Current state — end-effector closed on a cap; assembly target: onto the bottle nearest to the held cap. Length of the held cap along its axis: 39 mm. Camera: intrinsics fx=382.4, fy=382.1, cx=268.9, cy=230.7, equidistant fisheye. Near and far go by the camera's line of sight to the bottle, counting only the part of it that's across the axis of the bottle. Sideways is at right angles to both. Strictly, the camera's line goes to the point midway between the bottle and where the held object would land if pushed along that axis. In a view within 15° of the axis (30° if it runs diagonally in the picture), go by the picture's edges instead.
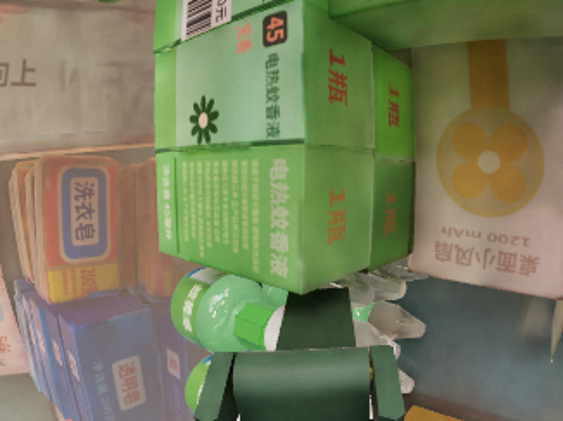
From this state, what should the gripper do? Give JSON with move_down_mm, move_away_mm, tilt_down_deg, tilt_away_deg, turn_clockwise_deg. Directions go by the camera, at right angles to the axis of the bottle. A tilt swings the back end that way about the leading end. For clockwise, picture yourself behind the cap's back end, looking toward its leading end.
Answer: {"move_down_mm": 3.9, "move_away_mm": 0.0, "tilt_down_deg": -8, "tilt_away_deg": 8, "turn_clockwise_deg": 0}

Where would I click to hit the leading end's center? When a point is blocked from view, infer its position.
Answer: (290, 329)

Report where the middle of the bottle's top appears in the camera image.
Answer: (275, 333)

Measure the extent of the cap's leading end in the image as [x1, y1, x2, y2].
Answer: [263, 299, 314, 358]

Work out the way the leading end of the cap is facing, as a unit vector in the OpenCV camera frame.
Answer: [-0.58, -0.18, 0.79]

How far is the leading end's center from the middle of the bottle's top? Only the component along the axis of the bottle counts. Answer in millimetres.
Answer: 6.4 mm

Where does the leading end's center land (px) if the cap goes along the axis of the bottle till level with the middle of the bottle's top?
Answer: (279, 325)
